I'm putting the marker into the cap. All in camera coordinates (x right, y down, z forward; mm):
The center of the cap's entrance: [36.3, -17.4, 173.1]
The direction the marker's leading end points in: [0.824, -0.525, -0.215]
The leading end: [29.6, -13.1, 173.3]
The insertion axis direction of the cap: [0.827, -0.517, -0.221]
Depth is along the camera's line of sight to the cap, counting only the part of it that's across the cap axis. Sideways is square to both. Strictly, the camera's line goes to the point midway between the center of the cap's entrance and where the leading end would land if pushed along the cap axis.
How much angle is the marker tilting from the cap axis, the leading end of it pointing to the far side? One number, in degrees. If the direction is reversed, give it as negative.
0.4
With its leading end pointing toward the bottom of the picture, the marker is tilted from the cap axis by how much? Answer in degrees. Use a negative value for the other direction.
-0.5
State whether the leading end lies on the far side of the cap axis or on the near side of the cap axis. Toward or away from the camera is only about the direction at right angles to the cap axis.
near side
